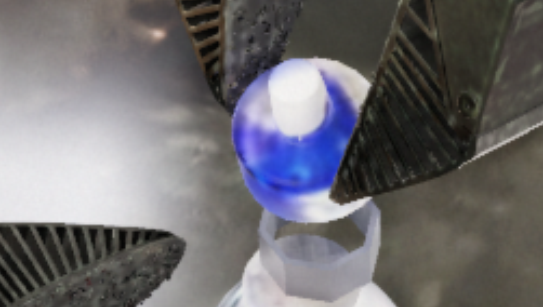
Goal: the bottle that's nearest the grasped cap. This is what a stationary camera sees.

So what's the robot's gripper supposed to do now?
Swing the grasped cap's upper end 7° right and 6° away from the camera, pivoting on its bottom. Shift the grasped cap 5.0 mm toward the camera. Then slide it straight on.
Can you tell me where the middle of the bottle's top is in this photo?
[318, 220]
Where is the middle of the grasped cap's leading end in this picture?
[316, 158]
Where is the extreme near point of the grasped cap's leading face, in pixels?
[319, 224]
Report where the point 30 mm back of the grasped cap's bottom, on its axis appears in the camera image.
[295, 82]
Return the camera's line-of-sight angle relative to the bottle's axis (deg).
34°
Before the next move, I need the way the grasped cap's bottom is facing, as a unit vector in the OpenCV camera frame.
[0.11, 0.47, 0.88]
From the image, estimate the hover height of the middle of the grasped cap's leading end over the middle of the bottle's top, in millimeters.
14.8 mm
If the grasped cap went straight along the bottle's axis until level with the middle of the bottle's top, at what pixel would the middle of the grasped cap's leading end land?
[318, 200]
